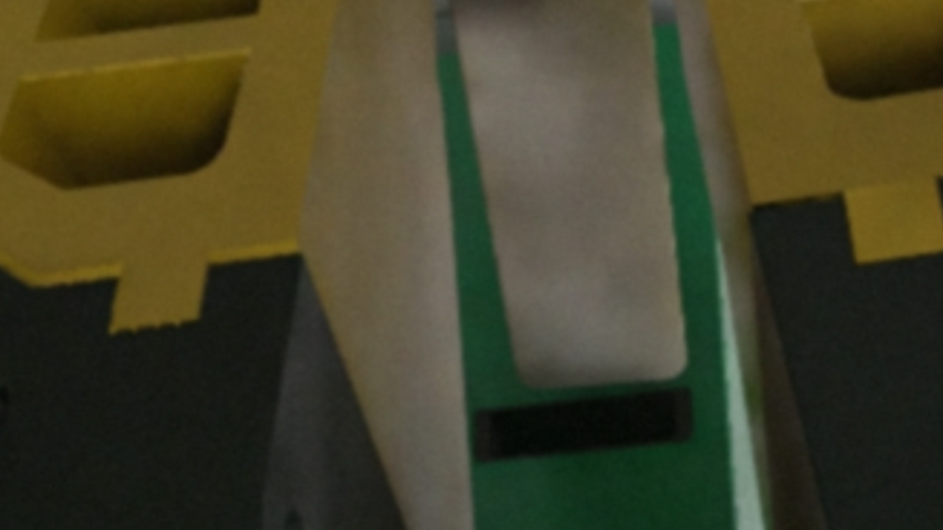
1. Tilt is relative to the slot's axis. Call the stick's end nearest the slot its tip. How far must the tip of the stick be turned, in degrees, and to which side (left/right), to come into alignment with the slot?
4.4 degrees, right
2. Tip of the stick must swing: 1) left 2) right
2
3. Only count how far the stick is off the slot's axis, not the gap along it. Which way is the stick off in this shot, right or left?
It's off to the right.
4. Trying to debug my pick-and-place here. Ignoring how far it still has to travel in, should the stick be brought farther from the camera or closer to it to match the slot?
Closer
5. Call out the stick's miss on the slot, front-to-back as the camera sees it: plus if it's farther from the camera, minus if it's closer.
+2 mm
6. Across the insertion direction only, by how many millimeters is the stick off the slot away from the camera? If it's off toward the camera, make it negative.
+2 mm
